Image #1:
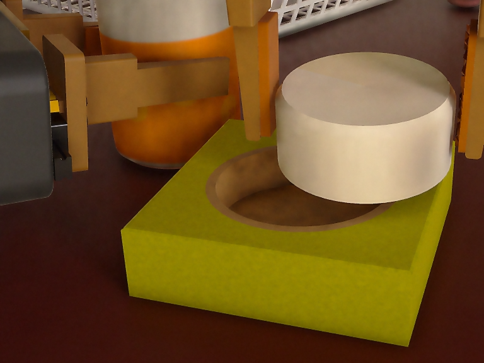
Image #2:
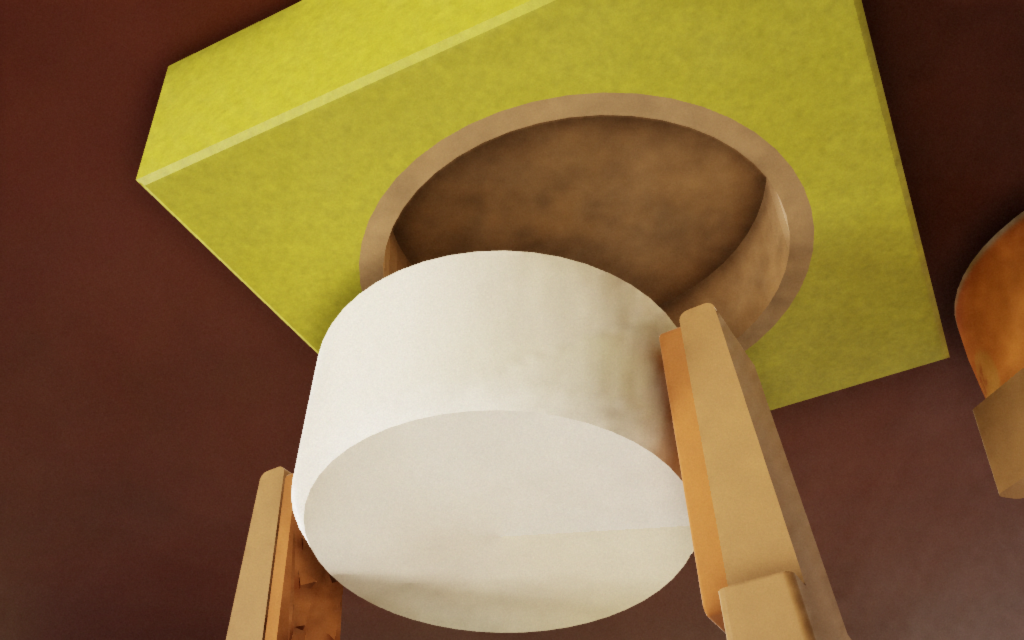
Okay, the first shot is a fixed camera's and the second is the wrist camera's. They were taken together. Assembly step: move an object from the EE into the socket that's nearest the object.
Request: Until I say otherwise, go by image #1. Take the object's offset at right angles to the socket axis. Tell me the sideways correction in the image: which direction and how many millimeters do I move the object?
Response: Left, 18 mm
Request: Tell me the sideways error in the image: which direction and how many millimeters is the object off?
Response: Right, 18 mm
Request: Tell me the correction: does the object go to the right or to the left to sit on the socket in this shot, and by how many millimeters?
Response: To the left, 18 millimeters
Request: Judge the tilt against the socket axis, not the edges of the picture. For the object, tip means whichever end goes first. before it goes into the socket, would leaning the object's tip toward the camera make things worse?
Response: no
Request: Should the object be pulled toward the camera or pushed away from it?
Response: pulled
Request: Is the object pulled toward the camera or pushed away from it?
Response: pushed
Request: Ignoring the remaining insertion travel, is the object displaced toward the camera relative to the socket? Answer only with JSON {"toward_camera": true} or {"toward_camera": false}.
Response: {"toward_camera": false}
